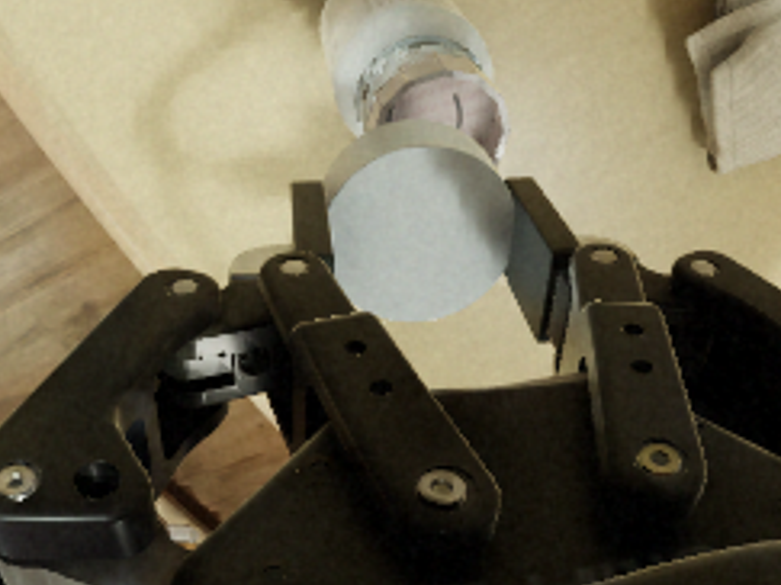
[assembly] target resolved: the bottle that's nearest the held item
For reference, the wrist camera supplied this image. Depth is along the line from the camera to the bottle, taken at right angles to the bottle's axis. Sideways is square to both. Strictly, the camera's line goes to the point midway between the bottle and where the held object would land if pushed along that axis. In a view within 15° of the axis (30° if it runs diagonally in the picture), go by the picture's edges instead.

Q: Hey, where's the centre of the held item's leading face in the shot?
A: (410, 207)
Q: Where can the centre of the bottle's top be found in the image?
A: (443, 136)
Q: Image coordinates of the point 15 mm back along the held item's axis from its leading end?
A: (420, 236)
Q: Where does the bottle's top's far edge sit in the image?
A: (464, 191)
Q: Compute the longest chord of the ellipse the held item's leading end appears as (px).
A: 185 px
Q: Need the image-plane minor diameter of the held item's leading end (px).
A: 164 px
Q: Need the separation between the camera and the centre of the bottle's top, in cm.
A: 20.0 cm
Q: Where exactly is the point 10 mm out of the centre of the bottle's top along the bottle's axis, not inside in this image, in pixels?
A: (451, 153)
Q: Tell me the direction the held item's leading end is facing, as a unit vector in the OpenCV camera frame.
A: [-0.02, -0.35, 0.94]
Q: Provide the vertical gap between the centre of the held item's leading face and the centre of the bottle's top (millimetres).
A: 26.0 mm
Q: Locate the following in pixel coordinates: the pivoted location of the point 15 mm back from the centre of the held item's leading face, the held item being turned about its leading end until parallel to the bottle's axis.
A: (422, 242)
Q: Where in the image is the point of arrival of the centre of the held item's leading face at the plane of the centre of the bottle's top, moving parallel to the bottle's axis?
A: (392, 155)
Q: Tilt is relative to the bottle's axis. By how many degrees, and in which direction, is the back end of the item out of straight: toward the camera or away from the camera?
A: 7°, toward the camera
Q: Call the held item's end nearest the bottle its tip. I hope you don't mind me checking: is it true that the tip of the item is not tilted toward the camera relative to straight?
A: Yes
